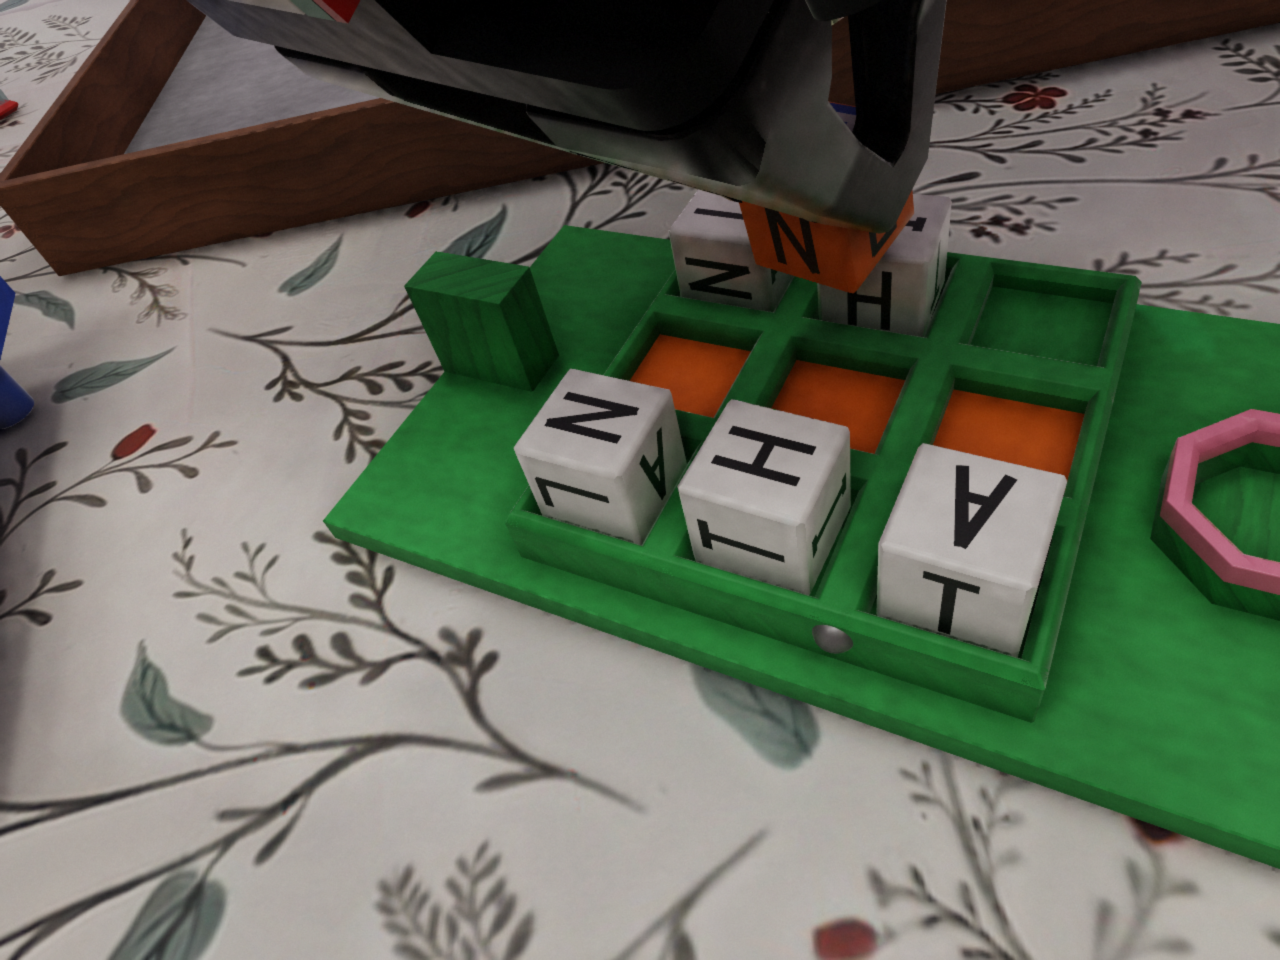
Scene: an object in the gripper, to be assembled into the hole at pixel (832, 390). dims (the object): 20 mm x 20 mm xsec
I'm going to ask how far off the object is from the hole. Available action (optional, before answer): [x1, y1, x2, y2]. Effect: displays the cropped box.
[560, 80, 960, 480]
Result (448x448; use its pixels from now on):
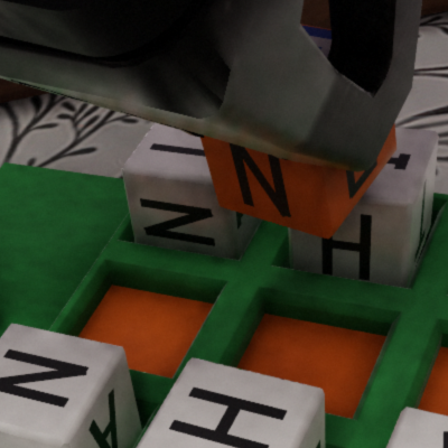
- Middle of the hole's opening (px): [304, 348]
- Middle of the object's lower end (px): [306, 180]
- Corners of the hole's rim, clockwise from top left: [259, 287], [399, 311], [355, 417], [207, 384]
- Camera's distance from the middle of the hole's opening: 16.3 cm
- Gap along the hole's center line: 21 mm

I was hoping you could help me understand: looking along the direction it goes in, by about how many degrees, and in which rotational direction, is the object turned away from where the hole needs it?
13° clockwise

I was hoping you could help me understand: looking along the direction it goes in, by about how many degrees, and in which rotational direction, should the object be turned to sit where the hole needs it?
13° counterclockwise

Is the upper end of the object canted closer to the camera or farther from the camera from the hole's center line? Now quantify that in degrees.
Closer, 7°

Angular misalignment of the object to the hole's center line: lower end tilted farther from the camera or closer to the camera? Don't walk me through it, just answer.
Farther

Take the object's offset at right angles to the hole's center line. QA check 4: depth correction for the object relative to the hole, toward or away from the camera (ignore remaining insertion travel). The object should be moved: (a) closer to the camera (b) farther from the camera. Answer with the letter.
a

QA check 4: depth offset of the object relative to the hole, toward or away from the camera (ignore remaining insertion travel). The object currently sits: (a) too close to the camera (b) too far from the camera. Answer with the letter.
b

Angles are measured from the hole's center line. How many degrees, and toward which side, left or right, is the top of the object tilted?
6 degrees, left

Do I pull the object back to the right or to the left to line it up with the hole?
left
